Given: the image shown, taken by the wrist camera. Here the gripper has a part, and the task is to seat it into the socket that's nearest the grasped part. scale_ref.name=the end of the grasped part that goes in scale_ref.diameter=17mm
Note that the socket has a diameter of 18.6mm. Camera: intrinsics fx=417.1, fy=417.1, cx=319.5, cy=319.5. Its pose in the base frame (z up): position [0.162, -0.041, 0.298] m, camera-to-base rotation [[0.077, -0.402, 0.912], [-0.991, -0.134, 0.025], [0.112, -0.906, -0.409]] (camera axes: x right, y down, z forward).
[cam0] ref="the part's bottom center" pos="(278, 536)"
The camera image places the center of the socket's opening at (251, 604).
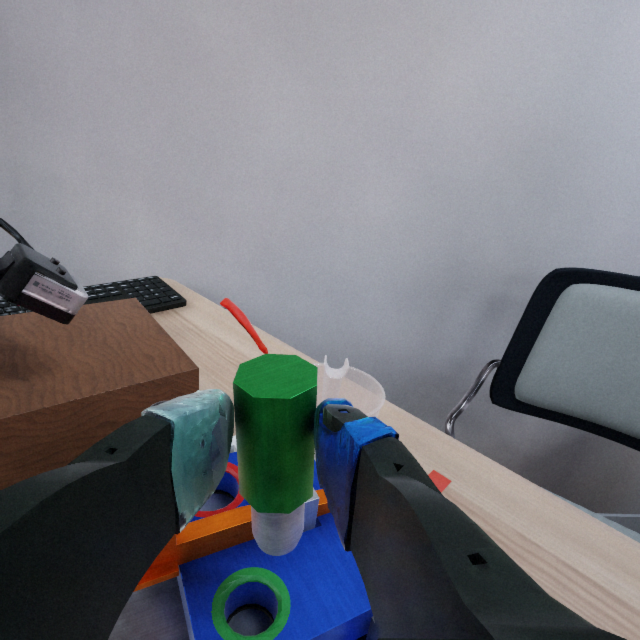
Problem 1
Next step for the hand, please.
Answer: Swing the part's upper end 4.4 degrees to the right, pivoting on its bottom. Shift the part 6.9 mm to the left and 5.6 mm toward the viewer. Then push it straight in.
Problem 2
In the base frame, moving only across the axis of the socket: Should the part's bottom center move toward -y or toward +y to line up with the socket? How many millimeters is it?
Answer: 6.2 mm +y
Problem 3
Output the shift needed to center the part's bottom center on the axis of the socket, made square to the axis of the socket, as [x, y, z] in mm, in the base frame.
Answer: [-6.3, 6.2, 0.0]
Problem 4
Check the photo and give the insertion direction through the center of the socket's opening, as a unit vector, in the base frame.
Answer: [0.00, 0.00, -1.00]
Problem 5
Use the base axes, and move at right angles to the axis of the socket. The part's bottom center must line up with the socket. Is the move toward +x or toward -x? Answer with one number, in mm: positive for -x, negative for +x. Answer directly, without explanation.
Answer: 6.3
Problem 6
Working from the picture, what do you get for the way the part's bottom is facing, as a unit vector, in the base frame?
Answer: [0.01, -0.08, -1.00]
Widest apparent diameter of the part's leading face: 46 px
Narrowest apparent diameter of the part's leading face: 40 px
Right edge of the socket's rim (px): (280, 605)
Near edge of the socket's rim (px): (248, 636)
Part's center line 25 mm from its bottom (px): (277, 480)
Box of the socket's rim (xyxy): [222, 576, 280, 635]
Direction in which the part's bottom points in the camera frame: [-0.04, 0.91, 0.42]
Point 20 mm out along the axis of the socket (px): (254, 566)
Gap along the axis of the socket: 27.3 mm
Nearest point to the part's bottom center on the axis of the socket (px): (255, 550)
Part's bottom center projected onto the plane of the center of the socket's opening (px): (272, 588)
